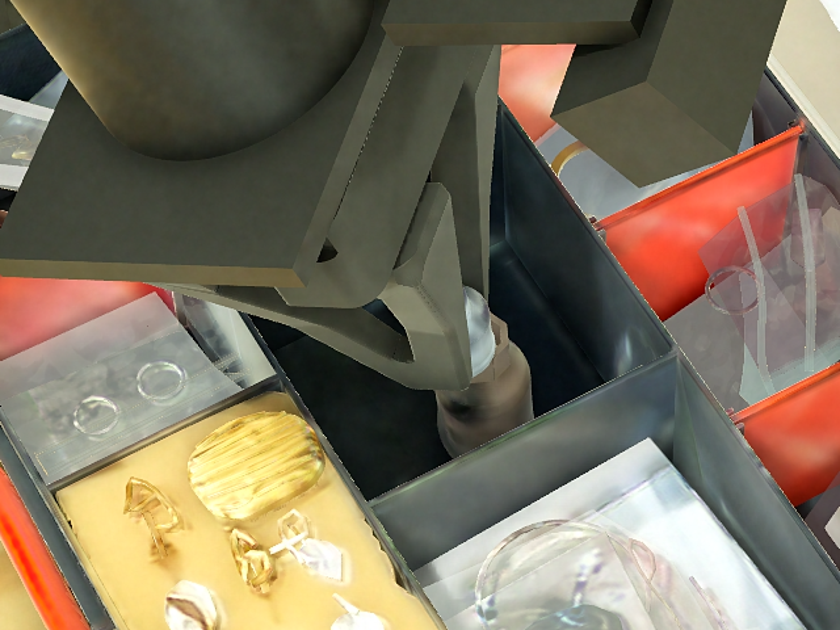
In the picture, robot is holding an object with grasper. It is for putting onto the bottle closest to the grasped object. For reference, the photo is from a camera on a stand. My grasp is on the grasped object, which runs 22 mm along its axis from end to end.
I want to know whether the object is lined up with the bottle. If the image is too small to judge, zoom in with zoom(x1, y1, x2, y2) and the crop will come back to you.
zoom(360, 230, 570, 440)
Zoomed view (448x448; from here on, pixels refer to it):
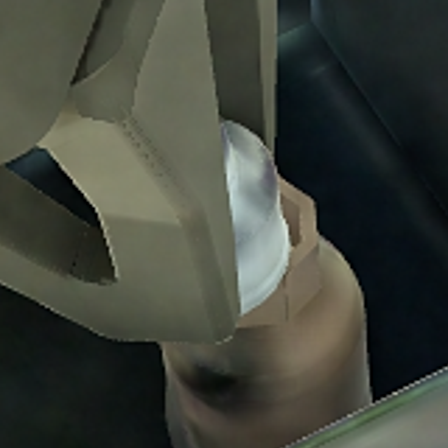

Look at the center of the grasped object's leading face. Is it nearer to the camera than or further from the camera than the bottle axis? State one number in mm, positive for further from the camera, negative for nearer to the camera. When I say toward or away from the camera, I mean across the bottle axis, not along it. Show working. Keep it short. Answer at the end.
Lower end at (200, 253), bottle at (254, 226)
Gap along the axis ≈ 2.2 mm
Pushed straight on, it lands at (201, 266)
Its miss has a component of 35.7 px nearer to the camera
Scale that way ≈ 8.68 px/mm
Offset = 35.7 / 8.68 = 4.1 mm
=> -4.1

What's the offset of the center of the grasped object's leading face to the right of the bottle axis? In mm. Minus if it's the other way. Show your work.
Lower end at (200, 253), bottle at (254, 226)
Gap along the axis ≈ 2.2 mm
Pushed straight on, it lands at (201, 266)
Its miss has a component of 55.0 px to the left
Scale that way ≈ 10.37 px/mm
Offset = 55.0 / 10.37 = 5.3 mm
=> -5.3

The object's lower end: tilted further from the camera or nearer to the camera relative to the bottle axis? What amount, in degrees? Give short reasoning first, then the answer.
Lower end at (200, 253)
10 mm back along its center line: (196, 196)
If it were straight, that would be at (196, 195)
The difference has a component of 1.0 px nearer to the camera
At about 8.78 px/mm, that's 1.0 / 8.78 = 0.1 mm
Its tail end leans asin(0.1 / 10) = 1° that way, so its lower end points further from the camera
=> Further, 1°
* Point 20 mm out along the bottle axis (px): (247, 110)
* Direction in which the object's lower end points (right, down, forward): [0.05, 0.54, 0.84]
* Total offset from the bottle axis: 6.7 mm
